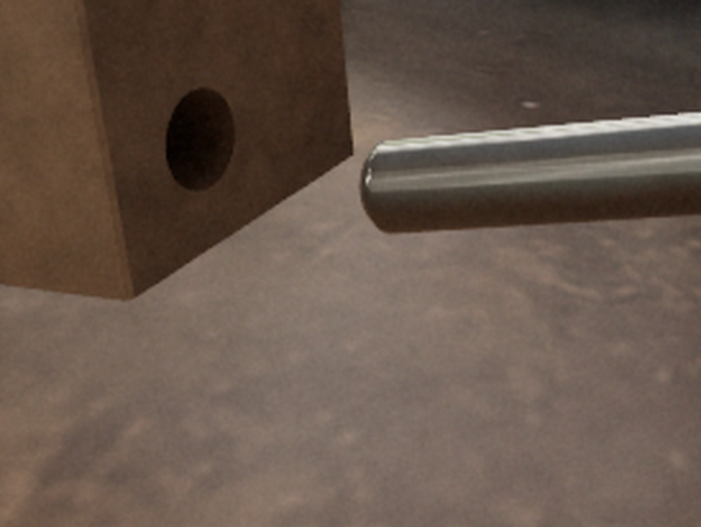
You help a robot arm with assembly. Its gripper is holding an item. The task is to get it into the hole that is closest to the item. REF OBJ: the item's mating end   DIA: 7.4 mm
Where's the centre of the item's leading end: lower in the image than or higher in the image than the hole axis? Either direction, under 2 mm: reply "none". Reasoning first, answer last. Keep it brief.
Leading end at [376, 188], hole at [202, 139]
Gap along the axis ≈ 16.4 mm
Pushed straight in, it lands at [199, 172]
Its miss has a component of 33.3 px toward the bottom of the picture
Scale that way ≈ 11.94 px/mm
Offset = 33.3 / 11.94 = 2.8 mm
Answer: lower

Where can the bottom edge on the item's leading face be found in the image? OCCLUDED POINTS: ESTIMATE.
[377, 235]

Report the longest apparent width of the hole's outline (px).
105 px

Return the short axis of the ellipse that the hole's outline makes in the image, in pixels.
69 px

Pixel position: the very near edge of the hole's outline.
[165, 135]

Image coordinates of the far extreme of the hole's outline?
[234, 143]

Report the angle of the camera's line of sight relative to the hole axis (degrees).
53°

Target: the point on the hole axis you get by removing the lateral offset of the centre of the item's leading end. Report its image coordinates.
[379, 153]

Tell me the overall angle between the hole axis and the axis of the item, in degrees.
9°
